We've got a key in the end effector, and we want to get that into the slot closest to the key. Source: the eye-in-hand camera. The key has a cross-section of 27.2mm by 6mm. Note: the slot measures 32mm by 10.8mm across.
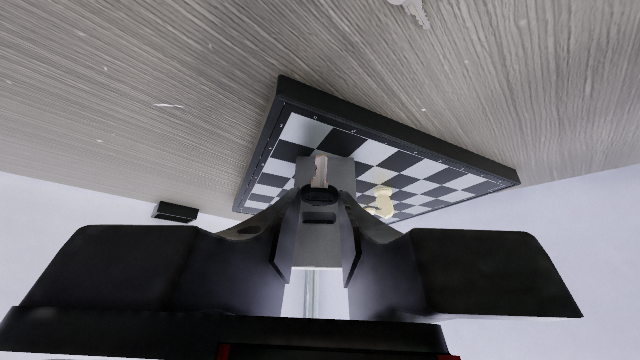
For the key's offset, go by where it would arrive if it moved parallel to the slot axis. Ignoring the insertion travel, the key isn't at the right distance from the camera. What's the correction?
Bring it closer to the camera.

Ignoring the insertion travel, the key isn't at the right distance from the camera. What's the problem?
It's too far from the camera.

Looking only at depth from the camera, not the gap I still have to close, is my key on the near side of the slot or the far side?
It's on the far side.
